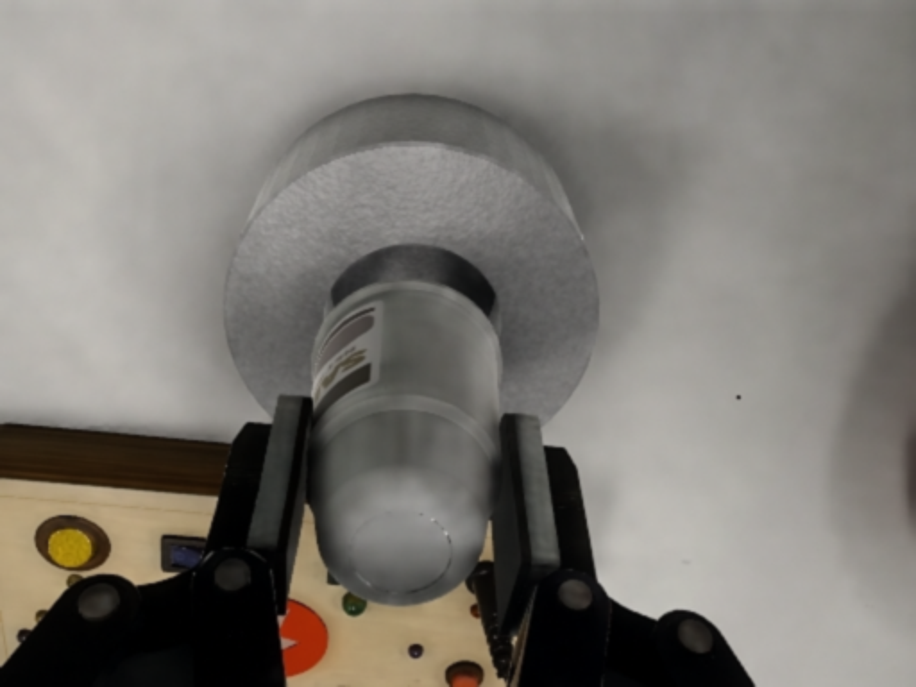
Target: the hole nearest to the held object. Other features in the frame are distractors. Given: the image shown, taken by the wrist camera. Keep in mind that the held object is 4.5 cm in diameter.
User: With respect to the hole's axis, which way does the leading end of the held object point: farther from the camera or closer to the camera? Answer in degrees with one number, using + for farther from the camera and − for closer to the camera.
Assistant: 4.8
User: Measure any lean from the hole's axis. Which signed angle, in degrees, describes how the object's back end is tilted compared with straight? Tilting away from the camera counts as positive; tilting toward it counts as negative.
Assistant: -4.8°
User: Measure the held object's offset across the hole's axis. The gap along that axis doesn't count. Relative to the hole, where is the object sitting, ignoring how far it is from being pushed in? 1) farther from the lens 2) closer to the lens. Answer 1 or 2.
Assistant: 2
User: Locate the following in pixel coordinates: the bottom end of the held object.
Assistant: (407, 365)
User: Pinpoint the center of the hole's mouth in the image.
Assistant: (412, 325)
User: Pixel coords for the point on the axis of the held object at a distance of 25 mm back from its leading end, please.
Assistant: (406, 418)
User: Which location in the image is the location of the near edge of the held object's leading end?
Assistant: (409, 277)
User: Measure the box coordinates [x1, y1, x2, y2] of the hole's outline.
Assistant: [323, 243, 501, 400]
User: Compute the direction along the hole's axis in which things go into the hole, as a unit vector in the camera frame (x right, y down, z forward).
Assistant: [-0.03, -0.50, 0.87]
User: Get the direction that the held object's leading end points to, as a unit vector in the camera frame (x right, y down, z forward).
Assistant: [-0.05, -0.42, 0.90]
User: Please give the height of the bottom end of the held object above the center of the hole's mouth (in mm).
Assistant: 23.6
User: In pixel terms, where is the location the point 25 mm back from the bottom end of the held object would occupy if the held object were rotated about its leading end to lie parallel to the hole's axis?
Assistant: (405, 426)
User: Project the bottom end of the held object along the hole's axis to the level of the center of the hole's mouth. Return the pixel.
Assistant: (408, 318)
